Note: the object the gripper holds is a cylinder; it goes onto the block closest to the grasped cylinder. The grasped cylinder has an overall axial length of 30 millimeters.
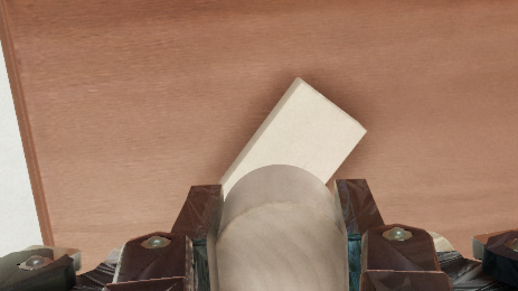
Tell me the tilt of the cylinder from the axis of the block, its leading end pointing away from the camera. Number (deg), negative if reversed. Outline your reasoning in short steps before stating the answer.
Leading end at x=279, y=219
20 mm back along its center line: x=279, y=250
If it were straight, that would be at x=286, y=251
The difference has a component of 2.2 px closer to the camera
At about 4.24 px/mm, that's 2.2 / 4.24 = 0.5 mm
Its back end leans asin(0.5 / 20) = 1° that way, so its leading end points farther from the camera
So: 1

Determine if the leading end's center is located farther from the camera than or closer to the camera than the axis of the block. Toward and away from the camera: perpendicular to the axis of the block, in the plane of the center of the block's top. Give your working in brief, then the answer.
Leading end at x=279, y=219, block at x=282, y=175
Gap along the axis ≈ 64.8 mm
Pushed straight on, it lands at x=264, y=154
Its miss has a component of 25.1 px closer to the camera
Scale that way ≈ 2.79 px/mm
Offset = 25.1 / 2.79 = 9.0 mm
So: Closer

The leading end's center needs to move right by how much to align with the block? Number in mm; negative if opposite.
4.0

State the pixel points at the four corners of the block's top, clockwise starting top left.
x=301, y=81, x=368, y=131, x=264, y=263, x=198, y=219

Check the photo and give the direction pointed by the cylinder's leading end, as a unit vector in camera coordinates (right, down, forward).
[0.01, -0.29, 0.96]

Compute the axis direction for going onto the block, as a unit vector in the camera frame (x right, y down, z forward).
[-0.07, -0.30, 0.95]

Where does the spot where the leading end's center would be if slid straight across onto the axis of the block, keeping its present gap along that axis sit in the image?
x=303, y=248
